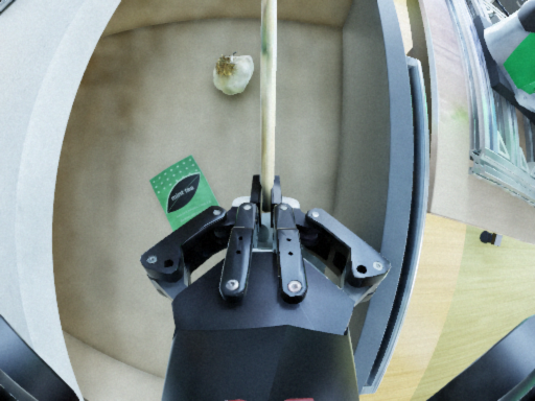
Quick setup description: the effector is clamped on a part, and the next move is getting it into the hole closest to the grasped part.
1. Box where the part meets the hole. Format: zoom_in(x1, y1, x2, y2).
zoom_in(200, 90, 370, 260)
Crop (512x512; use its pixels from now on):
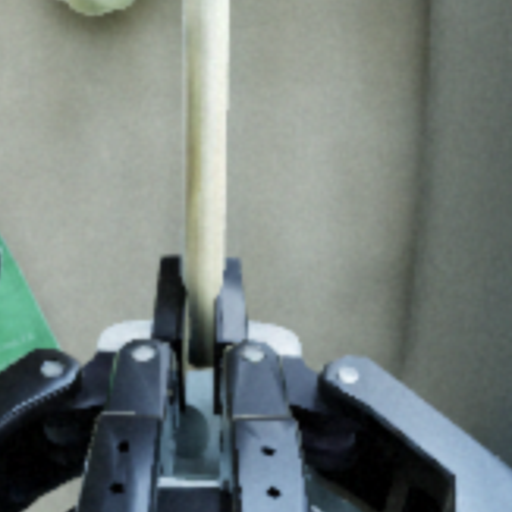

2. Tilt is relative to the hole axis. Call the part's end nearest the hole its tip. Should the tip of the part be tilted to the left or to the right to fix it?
The tip should be tilted to the left.

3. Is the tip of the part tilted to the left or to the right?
The tip is tilted to the right.

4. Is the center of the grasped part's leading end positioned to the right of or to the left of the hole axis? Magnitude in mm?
Right, 2.3 mm

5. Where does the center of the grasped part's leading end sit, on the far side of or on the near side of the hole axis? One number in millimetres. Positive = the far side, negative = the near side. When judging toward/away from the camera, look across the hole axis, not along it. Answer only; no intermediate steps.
3.9

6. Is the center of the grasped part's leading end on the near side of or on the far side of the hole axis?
Far side

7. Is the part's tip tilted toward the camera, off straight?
Yes.

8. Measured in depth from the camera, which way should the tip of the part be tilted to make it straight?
Away from the camera

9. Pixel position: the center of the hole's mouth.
(186, 429)

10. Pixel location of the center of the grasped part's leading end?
(201, 358)

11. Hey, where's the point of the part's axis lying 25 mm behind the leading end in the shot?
(202, 261)

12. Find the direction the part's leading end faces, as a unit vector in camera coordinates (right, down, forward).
[-0.01, 0.95, 0.32]

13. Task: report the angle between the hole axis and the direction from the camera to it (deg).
55°

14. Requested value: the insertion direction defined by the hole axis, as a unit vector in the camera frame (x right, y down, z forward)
[-0.07, 0.89, 0.45]

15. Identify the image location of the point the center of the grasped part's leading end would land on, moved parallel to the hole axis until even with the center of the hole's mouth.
(196, 422)
